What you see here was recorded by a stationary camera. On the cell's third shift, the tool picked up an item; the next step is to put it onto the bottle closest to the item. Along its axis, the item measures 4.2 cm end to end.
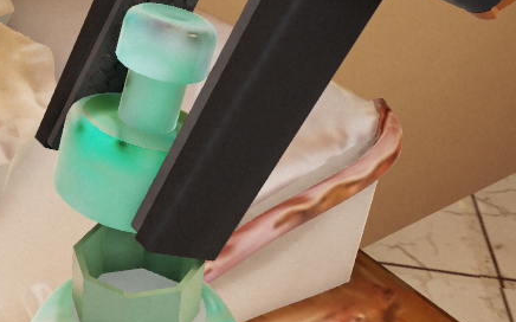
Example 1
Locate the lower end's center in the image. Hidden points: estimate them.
[126, 194]
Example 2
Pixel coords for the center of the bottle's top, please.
[138, 254]
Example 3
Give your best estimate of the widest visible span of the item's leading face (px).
150 px
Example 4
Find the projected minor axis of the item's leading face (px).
69 px
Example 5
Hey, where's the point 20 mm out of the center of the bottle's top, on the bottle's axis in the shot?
[143, 175]
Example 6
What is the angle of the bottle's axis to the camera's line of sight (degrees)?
51.2°
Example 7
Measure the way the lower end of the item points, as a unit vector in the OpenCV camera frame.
[-0.25, 0.89, 0.39]
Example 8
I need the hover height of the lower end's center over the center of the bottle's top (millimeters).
5.9 mm
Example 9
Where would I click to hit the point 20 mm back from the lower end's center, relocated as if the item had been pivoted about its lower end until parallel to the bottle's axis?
[130, 115]
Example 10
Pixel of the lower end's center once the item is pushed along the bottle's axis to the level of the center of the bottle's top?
[125, 215]
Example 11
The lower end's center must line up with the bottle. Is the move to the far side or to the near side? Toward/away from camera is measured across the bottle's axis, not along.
near side
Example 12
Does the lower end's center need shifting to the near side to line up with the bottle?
yes
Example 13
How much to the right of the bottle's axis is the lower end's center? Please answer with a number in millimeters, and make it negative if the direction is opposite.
-3.4
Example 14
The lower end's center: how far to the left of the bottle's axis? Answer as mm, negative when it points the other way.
3.4
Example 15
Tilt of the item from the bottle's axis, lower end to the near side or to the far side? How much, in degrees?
near side, 7.1°
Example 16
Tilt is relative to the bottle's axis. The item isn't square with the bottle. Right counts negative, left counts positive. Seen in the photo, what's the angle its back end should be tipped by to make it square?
10.7°
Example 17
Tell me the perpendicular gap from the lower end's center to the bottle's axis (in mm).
14.0 mm
